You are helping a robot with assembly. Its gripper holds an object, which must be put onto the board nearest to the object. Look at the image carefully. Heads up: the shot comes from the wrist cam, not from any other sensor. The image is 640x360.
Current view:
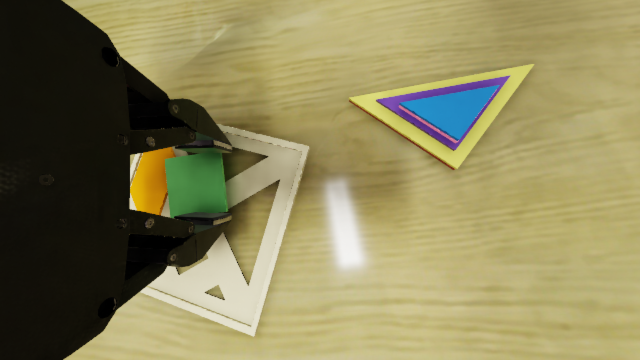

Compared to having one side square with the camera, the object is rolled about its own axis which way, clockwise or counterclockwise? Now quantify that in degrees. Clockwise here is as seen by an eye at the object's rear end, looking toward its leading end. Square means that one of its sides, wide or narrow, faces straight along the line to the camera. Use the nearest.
counterclockwise, 7 degrees
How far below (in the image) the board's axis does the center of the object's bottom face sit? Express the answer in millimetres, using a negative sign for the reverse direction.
-18.7
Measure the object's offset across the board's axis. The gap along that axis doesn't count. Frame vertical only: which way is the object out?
Toward the top
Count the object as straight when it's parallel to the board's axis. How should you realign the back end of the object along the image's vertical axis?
Tilt it up
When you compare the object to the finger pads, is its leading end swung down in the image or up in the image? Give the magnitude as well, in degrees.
Can't tell exactly from this view: probably between 16 degrees up and 59 degrees down. A closer look or another angle would help.
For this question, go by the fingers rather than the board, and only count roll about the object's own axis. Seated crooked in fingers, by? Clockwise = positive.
-8°
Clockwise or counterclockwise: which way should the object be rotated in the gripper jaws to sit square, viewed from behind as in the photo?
Clockwise
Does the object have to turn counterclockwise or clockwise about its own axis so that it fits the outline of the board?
clockwise
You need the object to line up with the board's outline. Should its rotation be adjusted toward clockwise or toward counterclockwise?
It should be adjusted toward clockwise.
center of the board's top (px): (199, 211)
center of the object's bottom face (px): (196, 184)
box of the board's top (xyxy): [100, 115, 302, 326]
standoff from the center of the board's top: 5.5 mm
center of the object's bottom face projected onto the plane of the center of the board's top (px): (201, 185)
